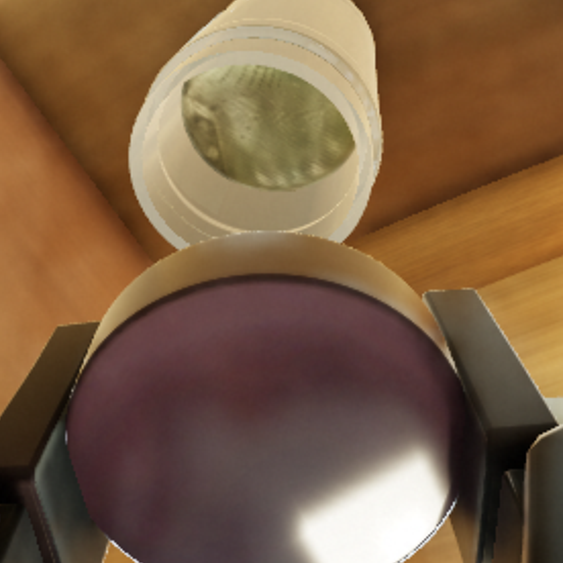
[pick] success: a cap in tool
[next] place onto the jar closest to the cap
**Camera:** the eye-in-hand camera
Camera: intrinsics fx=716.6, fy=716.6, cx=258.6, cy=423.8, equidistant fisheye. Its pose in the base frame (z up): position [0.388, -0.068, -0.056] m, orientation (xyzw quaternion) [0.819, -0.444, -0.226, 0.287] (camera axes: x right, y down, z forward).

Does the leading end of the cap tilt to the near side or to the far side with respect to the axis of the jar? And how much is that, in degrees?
Far side, 8 deg

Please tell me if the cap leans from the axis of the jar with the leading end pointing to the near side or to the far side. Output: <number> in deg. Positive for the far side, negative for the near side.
+8

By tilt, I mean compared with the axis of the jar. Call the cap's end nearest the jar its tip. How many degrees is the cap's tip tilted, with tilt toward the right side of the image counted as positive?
-4°

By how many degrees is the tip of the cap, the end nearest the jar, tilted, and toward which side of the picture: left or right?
4° to the left

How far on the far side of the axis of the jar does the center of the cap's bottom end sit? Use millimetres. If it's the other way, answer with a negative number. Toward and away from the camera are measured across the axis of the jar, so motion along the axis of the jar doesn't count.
+11.5

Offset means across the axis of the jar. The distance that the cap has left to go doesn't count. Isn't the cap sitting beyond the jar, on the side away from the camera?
Yes

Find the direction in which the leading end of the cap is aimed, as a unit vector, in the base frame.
[-0.15, 0.02, -0.99]

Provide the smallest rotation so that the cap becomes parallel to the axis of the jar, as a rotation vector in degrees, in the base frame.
[-1, -9, 0]

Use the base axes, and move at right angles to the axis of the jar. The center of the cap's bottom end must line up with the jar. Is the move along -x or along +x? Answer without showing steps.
+x

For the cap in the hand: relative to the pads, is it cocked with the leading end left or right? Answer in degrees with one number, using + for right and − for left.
0

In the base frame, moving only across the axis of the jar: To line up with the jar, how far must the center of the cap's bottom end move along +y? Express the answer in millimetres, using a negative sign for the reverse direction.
+13.1

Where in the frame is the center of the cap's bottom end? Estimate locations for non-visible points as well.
(268, 405)

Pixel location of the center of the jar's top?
(248, 170)

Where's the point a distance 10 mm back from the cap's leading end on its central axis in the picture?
(268, 457)

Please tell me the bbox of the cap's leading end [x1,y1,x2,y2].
[86, 229, 451, 538]

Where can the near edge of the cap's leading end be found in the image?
(312, 234)

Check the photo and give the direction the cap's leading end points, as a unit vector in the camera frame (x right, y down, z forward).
[0.02, -0.58, 0.81]

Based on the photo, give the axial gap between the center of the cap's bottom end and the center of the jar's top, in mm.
40.0 mm

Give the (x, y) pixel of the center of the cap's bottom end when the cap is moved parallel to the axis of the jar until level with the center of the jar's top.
(294, 246)

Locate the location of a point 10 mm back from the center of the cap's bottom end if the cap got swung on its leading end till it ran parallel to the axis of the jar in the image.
(259, 465)

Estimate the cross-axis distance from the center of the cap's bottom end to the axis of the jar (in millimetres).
15.1 mm
